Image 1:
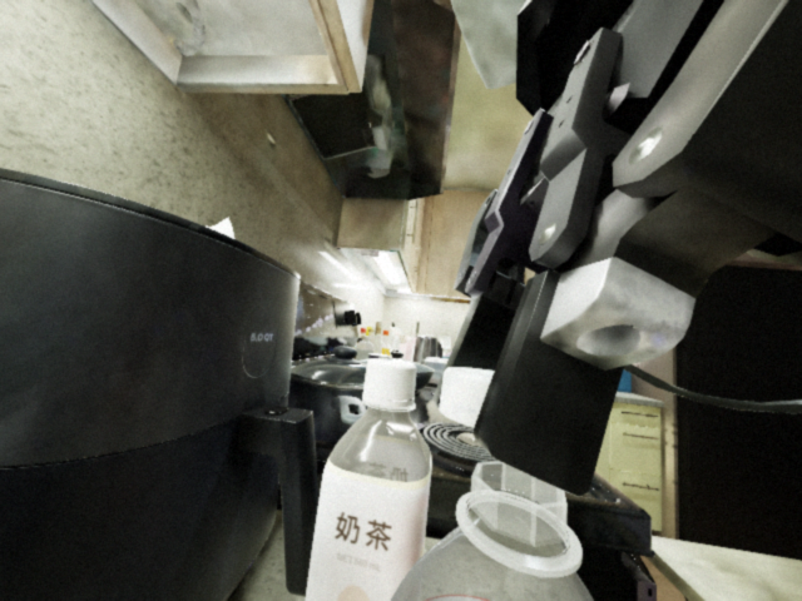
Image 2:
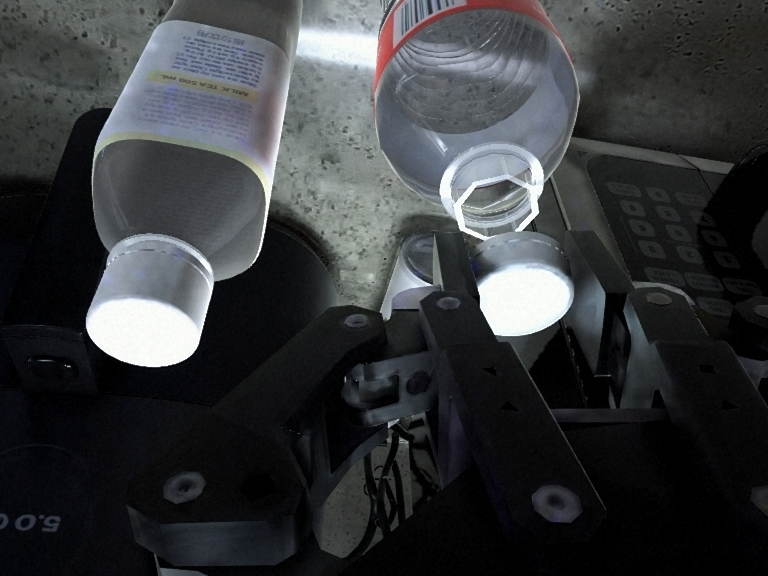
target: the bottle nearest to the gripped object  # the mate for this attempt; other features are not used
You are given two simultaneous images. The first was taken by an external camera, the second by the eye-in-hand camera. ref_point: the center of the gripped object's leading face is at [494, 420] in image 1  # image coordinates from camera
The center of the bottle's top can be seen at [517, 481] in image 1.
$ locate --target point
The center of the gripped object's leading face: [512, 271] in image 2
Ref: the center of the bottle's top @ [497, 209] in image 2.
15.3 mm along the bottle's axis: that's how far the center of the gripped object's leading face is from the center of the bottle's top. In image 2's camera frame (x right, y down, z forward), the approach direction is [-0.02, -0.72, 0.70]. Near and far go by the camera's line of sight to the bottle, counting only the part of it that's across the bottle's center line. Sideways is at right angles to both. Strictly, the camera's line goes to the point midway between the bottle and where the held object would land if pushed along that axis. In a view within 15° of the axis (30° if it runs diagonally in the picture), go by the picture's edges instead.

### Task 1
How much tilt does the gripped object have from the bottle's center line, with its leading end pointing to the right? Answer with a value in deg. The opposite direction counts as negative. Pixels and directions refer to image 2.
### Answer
1

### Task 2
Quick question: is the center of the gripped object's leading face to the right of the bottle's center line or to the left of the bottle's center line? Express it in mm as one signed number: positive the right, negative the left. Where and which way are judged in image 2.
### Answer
0

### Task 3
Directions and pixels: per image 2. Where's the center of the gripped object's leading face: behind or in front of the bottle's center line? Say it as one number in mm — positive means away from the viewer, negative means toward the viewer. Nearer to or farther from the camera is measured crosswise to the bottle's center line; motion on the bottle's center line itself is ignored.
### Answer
9

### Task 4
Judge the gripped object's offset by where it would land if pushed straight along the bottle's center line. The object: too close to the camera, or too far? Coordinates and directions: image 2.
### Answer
Too far

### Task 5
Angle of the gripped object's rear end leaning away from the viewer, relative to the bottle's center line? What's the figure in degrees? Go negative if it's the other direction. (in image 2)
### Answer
0
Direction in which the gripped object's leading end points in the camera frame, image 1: [-0.11, 0.99, -0.14]
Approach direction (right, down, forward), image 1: [-0.11, 0.99, -0.12]
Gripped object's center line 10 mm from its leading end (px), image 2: [519, 298]
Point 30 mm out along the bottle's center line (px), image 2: [515, 289]
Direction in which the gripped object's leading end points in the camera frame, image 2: [-0.01, -0.72, 0.70]
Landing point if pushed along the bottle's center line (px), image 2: [503, 232]
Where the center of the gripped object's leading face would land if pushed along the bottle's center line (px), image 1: [490, 484]

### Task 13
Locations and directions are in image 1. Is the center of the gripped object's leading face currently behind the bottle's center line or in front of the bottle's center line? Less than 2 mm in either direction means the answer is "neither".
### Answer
In front

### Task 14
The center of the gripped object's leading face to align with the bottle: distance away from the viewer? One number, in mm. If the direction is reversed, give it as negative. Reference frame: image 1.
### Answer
6
